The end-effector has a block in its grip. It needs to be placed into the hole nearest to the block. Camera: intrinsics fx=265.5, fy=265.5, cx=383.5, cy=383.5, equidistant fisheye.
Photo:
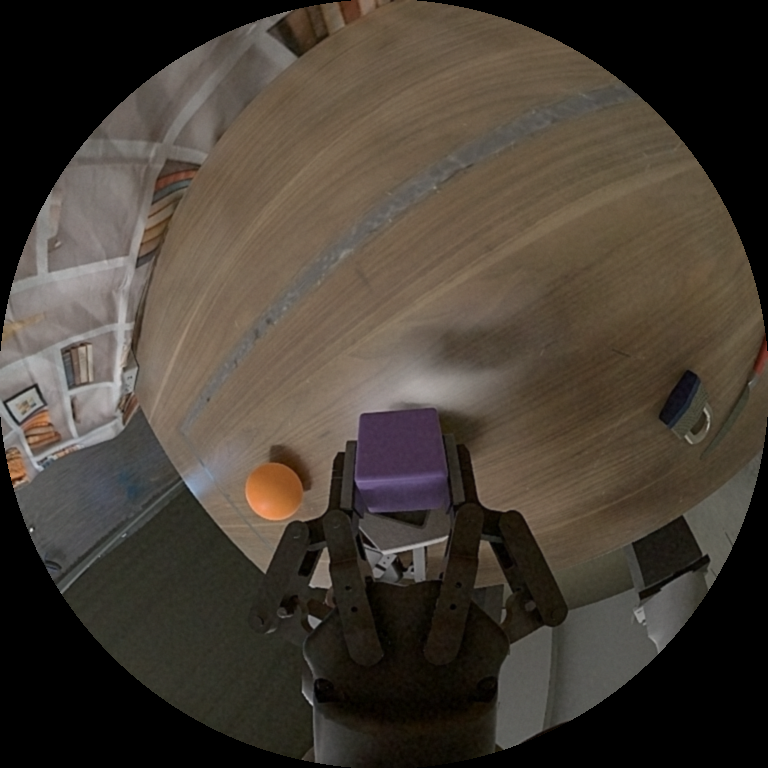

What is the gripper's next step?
Tilt the block's back end 2.0° right and 7.4° toward the camera, pivoting on its leading end. Turn it 19.6° clockwise, as seen from its back end. Move the block 2 mm left and 3 mm away from the camera. Then guide it straight in.
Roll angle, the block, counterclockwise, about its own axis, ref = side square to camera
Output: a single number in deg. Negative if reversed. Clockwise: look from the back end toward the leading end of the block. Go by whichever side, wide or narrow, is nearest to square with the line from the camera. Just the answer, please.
-3.7
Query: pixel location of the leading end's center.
(404, 480)
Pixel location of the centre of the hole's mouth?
(402, 491)
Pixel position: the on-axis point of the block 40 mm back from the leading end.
(399, 441)
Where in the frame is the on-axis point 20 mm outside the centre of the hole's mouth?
(401, 481)
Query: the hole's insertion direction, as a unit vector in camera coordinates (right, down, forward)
[0.08, 0.65, 0.75]
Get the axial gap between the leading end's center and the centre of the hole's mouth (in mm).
30 mm
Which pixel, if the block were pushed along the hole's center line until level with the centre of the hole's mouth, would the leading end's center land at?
(404, 494)
